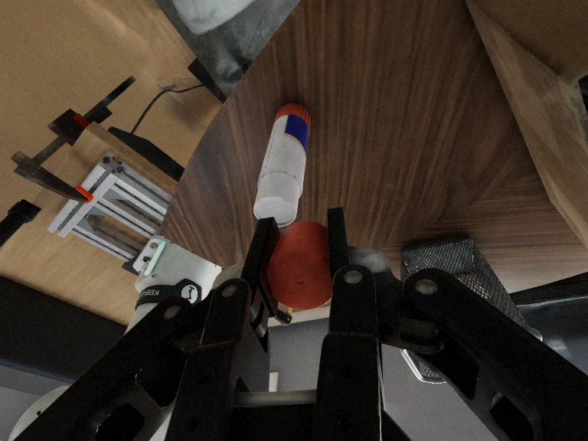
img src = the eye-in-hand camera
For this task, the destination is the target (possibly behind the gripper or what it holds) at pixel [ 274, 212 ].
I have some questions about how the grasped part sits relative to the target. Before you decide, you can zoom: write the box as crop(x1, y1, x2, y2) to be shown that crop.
crop(220, 120, 400, 300)
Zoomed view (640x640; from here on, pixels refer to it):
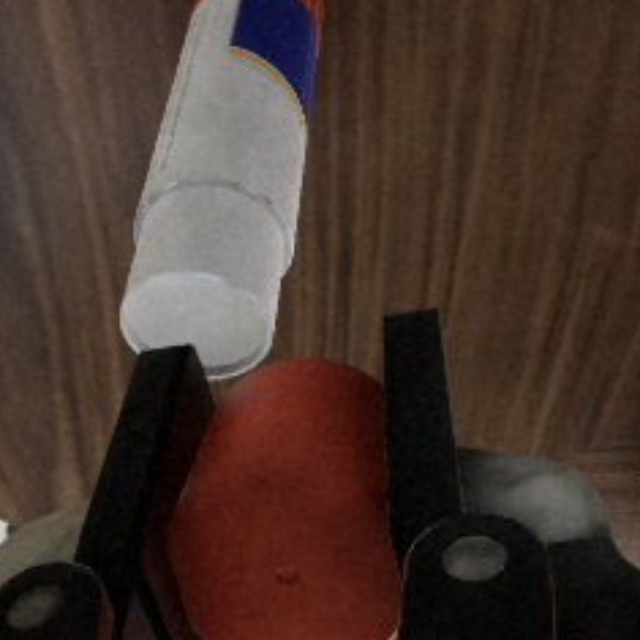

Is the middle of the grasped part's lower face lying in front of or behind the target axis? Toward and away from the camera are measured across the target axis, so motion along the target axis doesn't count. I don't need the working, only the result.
In front

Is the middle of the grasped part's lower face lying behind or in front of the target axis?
In front

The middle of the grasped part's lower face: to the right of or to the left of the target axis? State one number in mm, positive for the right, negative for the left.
18

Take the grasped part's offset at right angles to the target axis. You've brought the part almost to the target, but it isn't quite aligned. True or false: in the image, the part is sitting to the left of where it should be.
False

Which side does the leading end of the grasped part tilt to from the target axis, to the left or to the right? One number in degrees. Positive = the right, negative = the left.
5

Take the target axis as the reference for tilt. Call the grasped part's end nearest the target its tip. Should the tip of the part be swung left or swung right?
It should be swung left.

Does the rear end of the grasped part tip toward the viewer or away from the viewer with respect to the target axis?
Toward

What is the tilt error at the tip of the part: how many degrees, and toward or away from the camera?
23° away from the camera
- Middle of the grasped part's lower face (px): (312, 455)
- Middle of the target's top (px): (196, 328)
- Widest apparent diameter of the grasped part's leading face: 215 px
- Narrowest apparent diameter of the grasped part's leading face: 188 px
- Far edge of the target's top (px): (192, 379)
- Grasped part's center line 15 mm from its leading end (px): (298, 519)
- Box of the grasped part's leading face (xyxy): [206, 356, 420, 546]
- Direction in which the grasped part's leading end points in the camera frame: [0.14, -0.39, 0.91]
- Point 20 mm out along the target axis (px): (175, 433)

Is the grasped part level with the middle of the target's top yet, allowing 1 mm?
No
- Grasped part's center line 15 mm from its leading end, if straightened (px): (303, 559)
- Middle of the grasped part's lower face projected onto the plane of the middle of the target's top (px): (324, 300)
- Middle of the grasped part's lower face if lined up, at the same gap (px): (166, 479)
